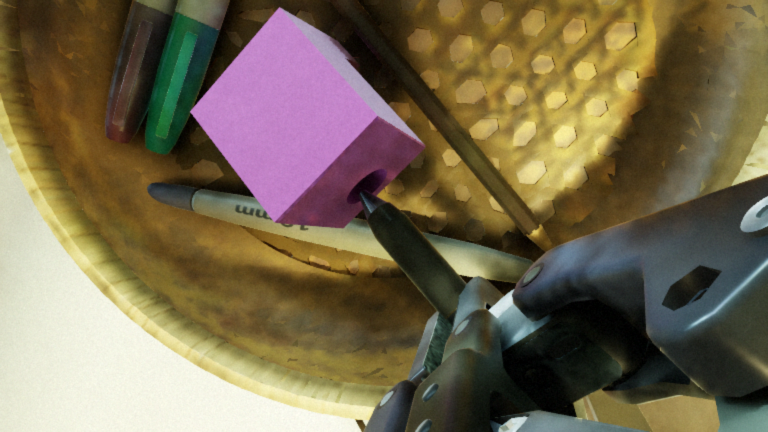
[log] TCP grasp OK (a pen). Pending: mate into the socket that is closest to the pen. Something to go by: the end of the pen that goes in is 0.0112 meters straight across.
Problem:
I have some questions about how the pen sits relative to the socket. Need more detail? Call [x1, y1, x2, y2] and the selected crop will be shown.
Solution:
[300, 110, 490, 300]
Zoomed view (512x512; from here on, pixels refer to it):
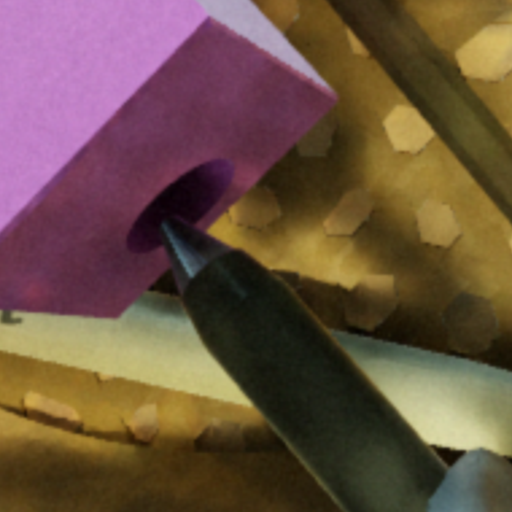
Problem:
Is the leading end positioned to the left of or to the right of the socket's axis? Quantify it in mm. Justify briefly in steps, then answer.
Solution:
Leading end at (165, 222), socket at (181, 206)
Gap along the axis ≈ 0.3 mm
Pushed straight in, it lands at (163, 220)
Its miss has a component of 22.0 px left
Scale that way ≈ 9.1 px/mm
Offset = 22.0 / 9.1 = 2.4 mm
So: left, 2.4 mm
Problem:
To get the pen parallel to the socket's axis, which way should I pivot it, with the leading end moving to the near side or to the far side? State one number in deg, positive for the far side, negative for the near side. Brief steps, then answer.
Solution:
If it were straight, the pen would be seen about 70° from end-on
It's seen about 70° from end-on
Its tail end leans 70 - 70 = 0°
So: 0
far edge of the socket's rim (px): (195, 224)
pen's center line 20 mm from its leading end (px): (281, 357)
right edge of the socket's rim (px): (233, 162)
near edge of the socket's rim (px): (165, 187)
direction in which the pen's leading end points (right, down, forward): [-0.62, -0.73, 0.29]
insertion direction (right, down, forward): [-0.62, -0.73, 0.28]
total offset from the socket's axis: 2.4 mm
